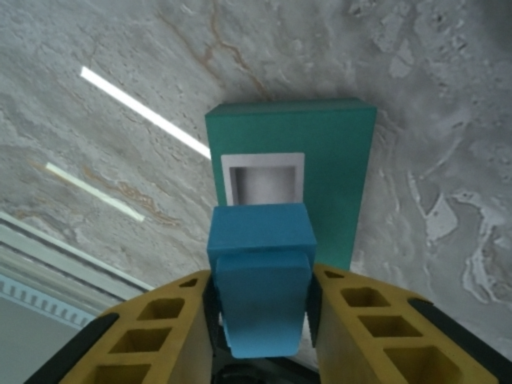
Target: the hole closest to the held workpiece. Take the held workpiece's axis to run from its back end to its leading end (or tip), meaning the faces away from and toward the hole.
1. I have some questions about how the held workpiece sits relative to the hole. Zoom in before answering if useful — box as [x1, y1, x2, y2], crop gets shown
[80, 84, 380, 384]
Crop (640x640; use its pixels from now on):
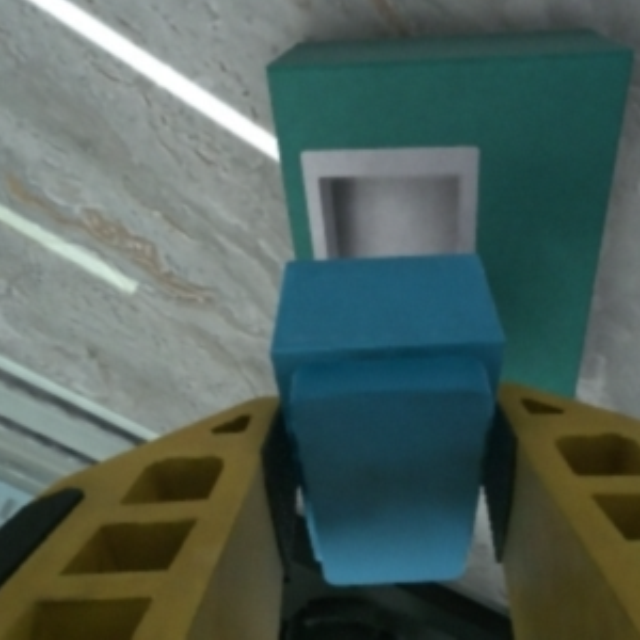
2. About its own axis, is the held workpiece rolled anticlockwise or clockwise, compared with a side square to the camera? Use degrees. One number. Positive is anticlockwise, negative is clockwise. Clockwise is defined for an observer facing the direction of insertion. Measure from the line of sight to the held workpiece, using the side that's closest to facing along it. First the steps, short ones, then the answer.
Across its leading end, its midline runs from [305, 385] to [465, 378]
Square to the camera, that would run from [306, 386] to [465, 377]
So it's rolled about 1° clockwise
Answer: -1
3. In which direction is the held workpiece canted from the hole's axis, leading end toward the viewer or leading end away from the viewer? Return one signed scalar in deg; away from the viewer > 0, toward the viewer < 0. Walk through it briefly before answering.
If it were straight, the held workpiece would be seen about 45° from end-on
It's seen about 52° from end-on
Its back end leans 52 - 45 = 7° away from the viewer, so its leading end points toward the viewer
Answer: -7
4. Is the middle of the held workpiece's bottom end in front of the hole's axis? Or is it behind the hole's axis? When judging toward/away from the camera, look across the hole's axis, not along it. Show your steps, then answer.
Leading end at [385, 381], hole at [395, 290]
Gap along the axis ≈ 38.5 mm
Pushed straight in, it lands at [395, 274]
Its miss has a component of 16.1 px toward the viewer
Scale that way ≈ 3.11 px/mm
Offset = 16.1 / 3.11 = 5.2 mm
Answer: in front
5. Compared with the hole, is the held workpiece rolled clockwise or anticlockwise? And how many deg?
clockwise, 2°
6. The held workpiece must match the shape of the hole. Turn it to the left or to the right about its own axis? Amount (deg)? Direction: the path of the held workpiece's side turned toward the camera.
left, 2°
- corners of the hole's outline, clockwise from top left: [317, 176], [463, 173], [458, 383], [342, 381]
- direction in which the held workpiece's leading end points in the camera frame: [-0.03, -0.58, 0.81]
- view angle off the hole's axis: 35°
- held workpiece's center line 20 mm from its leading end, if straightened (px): [377, 471]
